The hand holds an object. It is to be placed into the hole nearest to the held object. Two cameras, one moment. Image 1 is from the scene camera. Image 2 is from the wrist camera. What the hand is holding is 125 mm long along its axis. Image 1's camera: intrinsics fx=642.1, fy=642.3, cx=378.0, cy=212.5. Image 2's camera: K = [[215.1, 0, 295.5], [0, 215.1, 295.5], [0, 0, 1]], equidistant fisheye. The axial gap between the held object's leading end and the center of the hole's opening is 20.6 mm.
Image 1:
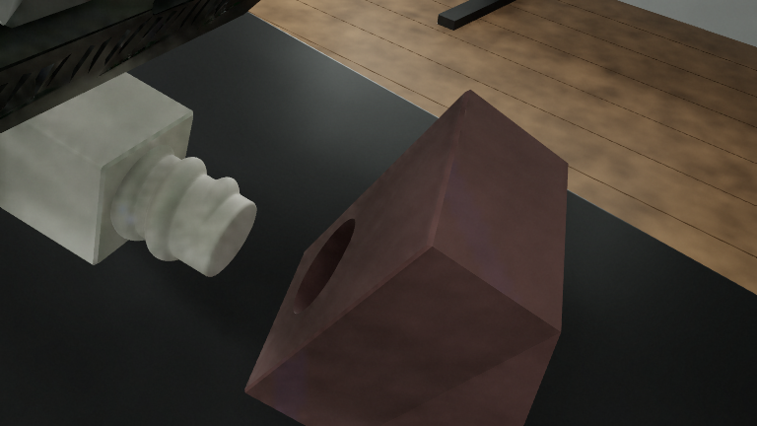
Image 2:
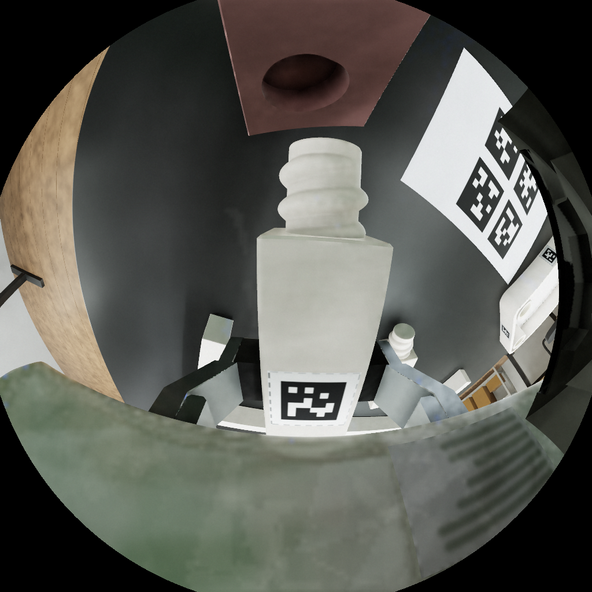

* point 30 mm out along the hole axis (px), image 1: (214, 196)
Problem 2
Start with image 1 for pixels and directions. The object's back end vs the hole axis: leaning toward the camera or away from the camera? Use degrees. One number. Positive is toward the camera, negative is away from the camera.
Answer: -21
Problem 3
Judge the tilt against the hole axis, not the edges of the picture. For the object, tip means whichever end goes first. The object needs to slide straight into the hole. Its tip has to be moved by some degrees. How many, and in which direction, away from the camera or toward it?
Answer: 21 degrees, away from the camera.
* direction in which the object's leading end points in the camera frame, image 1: [0.86, 0.50, -0.10]
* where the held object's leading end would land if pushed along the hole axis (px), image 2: (309, 101)
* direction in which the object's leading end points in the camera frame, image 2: [0.04, -0.93, -0.36]
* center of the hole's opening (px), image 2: (307, 84)
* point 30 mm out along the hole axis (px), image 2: (334, 162)
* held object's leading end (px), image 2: (325, 148)
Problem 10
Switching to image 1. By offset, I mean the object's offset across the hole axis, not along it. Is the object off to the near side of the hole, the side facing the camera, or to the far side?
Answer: far
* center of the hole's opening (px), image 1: (324, 265)
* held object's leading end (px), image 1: (233, 240)
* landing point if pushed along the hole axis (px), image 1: (305, 285)
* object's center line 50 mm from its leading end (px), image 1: (62, 137)
